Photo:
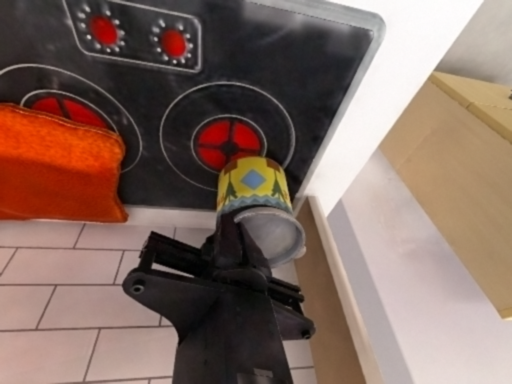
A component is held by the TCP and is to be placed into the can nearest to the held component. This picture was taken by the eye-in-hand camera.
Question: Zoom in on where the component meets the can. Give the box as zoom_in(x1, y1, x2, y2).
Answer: zoom_in(170, 160, 330, 320)
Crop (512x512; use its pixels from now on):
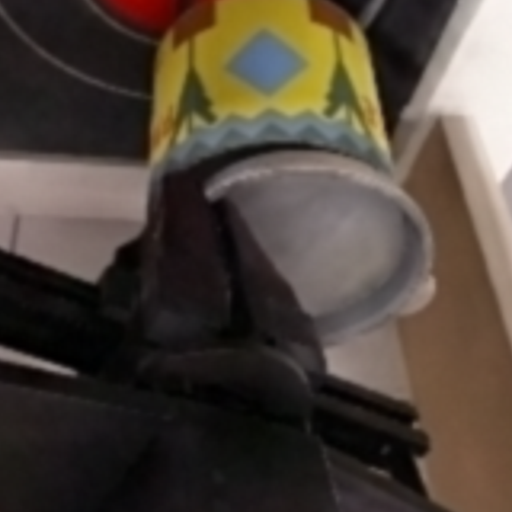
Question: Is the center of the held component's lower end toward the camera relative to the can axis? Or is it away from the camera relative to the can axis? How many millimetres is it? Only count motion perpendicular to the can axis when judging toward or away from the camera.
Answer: away, 0.7 mm
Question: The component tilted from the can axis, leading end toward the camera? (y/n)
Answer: no
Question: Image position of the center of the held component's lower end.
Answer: [293, 239]
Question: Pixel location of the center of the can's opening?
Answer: [273, 216]
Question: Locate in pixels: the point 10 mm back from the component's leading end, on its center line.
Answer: [296, 270]
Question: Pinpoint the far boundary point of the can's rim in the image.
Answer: [278, 272]
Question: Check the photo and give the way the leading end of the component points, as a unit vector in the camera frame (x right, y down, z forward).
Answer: [-0.05, -0.59, 0.80]
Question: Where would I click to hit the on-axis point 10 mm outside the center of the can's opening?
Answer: [275, 251]
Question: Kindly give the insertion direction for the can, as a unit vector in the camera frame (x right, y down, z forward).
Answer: [-0.06, -0.75, 0.66]
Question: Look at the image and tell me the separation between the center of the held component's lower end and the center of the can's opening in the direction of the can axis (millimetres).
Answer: 6.6 mm
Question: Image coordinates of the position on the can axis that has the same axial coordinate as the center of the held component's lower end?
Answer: [274, 239]
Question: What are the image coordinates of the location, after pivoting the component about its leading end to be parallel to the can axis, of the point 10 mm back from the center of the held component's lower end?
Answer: [297, 276]
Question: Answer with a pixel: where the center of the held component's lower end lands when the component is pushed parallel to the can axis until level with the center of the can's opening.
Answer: [291, 216]
